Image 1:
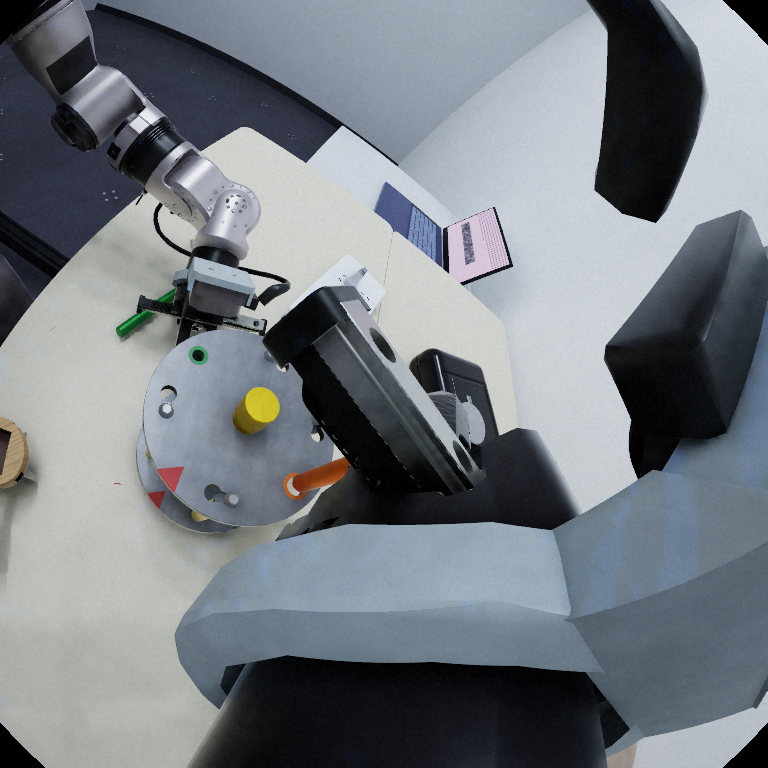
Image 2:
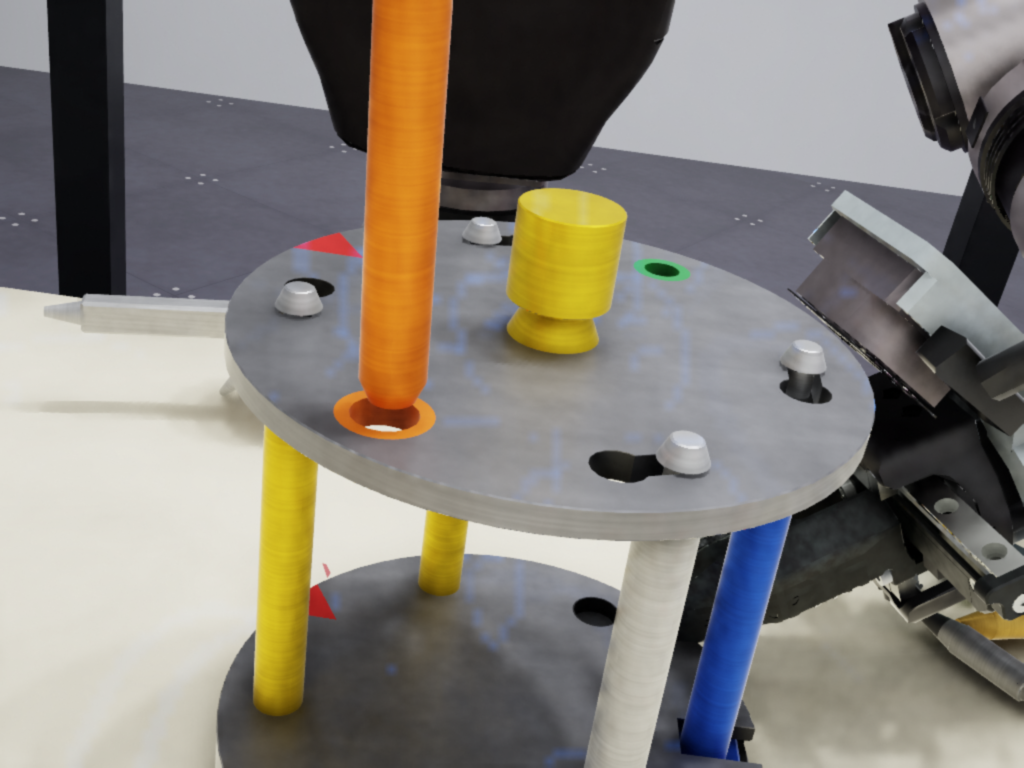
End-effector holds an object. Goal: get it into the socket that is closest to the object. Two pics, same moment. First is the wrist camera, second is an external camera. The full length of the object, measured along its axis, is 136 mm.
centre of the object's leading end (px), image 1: [298, 483]
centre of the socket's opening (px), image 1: [296, 486]
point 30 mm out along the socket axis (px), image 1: [318, 477]
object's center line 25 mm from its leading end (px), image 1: [317, 477]
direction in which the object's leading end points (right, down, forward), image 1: [-0.64, 0.37, 0.68]
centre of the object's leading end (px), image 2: [391, 397]
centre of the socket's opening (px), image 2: [384, 413]
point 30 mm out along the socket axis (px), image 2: [399, 255]
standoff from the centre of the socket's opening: 0.003 m
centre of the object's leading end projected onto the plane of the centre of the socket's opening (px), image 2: [390, 413]
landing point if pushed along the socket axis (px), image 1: [296, 484]
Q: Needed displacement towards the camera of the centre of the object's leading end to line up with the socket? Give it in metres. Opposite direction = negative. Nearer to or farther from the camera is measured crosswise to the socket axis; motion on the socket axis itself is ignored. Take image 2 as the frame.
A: 0.000
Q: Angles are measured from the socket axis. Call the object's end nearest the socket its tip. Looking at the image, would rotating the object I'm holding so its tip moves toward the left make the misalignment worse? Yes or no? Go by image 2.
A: No
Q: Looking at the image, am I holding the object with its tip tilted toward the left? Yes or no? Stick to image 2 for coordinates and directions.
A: No
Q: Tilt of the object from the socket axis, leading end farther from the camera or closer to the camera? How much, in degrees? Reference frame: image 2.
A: 0°
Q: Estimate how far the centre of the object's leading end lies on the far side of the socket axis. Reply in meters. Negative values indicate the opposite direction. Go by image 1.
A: 0.000
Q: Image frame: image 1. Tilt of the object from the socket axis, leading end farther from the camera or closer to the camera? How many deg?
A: 1° farther
